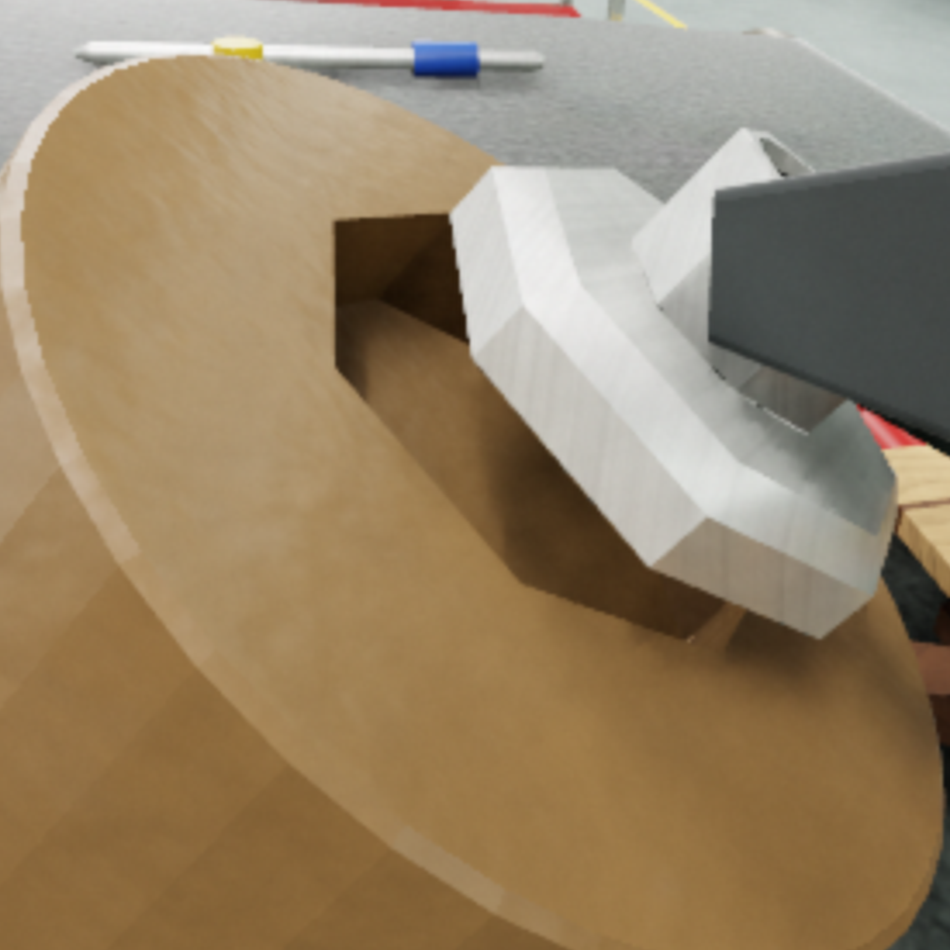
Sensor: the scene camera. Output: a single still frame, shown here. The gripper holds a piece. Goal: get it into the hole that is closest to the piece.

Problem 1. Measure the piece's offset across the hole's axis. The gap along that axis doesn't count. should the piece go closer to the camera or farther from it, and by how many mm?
farther from the camera, 2.2 mm
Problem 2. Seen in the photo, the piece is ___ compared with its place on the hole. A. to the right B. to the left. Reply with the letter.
A
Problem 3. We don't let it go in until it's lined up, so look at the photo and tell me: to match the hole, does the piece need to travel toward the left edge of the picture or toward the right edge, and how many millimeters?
Toward the left edge, 6.0 mm
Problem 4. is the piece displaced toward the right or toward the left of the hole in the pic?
toward the right
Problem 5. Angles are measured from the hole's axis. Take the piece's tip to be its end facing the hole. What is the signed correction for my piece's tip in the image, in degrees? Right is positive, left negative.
2°
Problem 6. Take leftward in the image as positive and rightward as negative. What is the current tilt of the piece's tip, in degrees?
2°
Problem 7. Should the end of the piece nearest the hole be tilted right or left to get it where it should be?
right
